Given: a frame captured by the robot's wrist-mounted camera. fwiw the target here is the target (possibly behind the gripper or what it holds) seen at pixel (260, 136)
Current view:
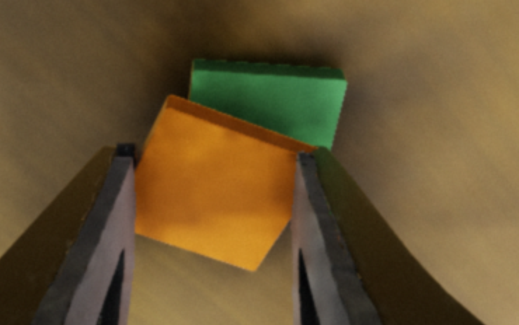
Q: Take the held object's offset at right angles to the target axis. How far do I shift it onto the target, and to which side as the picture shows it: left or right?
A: 8 mm to the right

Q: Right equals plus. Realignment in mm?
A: 8 mm

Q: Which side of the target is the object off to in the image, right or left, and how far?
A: Left, 8 mm

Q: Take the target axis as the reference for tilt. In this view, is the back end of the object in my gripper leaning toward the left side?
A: Yes

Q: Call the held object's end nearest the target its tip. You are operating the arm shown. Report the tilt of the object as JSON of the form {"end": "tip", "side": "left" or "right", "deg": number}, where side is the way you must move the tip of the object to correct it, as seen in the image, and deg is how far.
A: {"end": "tip", "side": "left", "deg": 5}

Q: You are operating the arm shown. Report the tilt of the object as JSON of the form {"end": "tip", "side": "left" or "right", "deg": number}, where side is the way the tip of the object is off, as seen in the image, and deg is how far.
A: {"end": "tip", "side": "right", "deg": 5}

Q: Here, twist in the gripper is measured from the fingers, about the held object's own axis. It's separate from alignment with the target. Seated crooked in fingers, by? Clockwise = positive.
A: +22°

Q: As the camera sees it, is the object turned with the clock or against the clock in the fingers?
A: with

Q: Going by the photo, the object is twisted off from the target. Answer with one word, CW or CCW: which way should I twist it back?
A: CCW

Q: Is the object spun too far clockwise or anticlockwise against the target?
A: clockwise

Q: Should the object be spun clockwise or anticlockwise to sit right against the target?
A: anticlockwise
